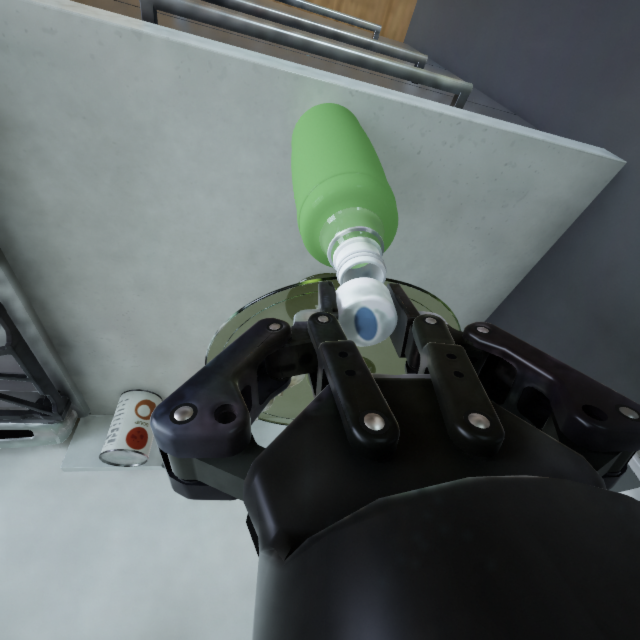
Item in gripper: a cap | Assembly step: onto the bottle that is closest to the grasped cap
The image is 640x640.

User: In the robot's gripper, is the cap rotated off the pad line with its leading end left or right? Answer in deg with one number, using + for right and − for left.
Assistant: 0
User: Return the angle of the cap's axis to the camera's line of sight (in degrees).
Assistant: 37°
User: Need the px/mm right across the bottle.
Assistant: 1.9
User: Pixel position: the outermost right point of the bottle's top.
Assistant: (386, 273)
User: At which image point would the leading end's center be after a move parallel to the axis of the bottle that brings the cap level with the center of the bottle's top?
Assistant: (354, 277)
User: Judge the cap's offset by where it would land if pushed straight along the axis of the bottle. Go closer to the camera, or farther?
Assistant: Farther.
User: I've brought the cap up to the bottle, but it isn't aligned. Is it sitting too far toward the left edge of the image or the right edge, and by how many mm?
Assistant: The left edge, 4.2 mm
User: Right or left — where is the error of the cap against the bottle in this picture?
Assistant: Left
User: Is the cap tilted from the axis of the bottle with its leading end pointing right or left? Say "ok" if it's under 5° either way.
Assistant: ok
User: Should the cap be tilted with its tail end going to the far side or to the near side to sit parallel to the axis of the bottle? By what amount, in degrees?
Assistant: Far side, 10°
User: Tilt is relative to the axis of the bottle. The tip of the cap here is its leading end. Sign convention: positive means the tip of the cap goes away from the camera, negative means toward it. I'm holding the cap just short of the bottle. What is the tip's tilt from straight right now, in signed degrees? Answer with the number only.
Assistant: 10
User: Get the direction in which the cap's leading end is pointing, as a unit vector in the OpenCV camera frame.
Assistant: [-0.04, -0.62, 0.78]
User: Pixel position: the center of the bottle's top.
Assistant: (363, 279)
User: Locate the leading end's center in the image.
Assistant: (360, 303)
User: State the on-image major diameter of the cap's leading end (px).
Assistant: 60 px
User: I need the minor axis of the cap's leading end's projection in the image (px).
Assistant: 48 px
